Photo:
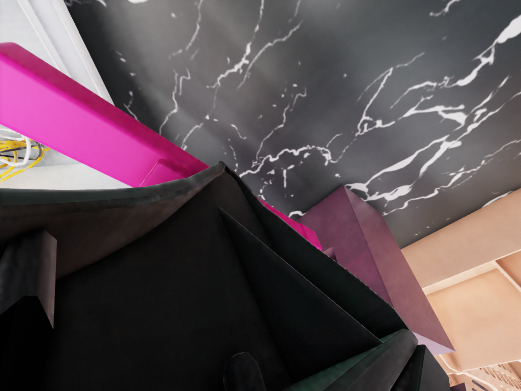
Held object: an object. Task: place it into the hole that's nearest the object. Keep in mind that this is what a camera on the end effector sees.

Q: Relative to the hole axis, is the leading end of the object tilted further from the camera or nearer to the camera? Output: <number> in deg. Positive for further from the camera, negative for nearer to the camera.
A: 9
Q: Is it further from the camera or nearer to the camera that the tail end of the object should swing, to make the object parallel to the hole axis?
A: Further
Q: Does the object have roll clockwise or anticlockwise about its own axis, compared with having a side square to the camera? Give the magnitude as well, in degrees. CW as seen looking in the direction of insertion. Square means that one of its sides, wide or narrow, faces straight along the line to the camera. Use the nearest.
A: 34° clockwise
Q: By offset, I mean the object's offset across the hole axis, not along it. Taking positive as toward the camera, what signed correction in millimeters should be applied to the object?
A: -2.0 mm
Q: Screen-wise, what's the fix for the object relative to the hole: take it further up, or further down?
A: Take it further down on the screen.
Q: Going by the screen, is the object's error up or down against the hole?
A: The error is up on the screen.
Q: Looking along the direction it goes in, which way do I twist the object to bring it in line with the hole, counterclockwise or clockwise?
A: Twist it 9° clockwise.
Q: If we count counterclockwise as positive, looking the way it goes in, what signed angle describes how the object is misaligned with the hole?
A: 9°
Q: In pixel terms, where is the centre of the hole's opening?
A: (320, 266)
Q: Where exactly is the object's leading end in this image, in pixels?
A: (305, 250)
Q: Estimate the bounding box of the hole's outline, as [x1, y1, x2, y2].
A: [304, 246, 339, 287]
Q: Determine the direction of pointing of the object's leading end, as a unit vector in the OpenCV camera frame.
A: [0.72, 0.47, 0.51]
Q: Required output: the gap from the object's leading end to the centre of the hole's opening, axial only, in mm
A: 19.1
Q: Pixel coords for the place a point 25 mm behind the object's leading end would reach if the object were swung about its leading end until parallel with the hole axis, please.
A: (275, 234)
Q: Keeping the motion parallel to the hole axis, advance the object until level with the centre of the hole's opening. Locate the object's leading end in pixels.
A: (325, 261)
